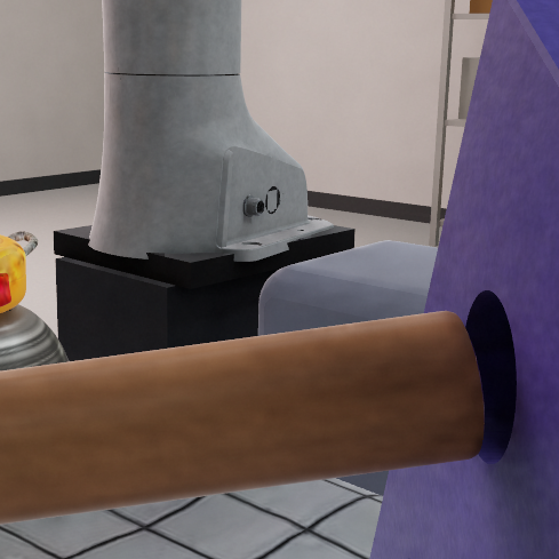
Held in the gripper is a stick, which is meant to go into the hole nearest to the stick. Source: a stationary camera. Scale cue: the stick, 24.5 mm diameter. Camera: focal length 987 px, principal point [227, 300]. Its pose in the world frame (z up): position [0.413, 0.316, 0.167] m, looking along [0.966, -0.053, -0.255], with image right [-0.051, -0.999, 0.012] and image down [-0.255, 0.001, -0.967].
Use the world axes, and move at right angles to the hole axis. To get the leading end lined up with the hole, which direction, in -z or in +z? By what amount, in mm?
0.4 mm +z

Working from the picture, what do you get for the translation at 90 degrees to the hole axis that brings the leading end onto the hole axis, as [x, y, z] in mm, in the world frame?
[2.0, 0.0, 0.4]

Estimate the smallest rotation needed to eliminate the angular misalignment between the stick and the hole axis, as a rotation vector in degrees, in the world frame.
[8, 0, 0]

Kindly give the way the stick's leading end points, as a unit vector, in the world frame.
[0.00, -0.99, 0.14]

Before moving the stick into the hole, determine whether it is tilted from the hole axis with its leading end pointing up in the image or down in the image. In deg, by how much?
7.5° up

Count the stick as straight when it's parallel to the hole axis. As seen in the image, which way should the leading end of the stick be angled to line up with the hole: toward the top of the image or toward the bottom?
bottom

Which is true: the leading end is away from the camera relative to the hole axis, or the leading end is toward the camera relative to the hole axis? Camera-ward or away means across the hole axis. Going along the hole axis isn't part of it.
Toward

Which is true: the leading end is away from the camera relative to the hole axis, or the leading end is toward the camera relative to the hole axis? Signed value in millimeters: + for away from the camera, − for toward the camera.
-1.7

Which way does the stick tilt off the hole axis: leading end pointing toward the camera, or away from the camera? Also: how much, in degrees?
2.5° toward

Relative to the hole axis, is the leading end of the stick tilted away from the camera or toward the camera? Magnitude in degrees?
2.5° toward
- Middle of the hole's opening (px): [486, 376]
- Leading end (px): [464, 383]
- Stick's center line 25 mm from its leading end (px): [313, 404]
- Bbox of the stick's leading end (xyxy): [443, 309, 487, 457]
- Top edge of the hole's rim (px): [484, 290]
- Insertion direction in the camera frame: [1.00, 0.00, 0.05]
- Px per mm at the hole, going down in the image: 6.0
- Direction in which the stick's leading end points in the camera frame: [0.99, -0.13, 0.02]
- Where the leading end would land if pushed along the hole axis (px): [490, 383]
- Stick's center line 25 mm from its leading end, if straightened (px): [312, 384]
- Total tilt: 7.9°
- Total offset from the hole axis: 2.0 mm
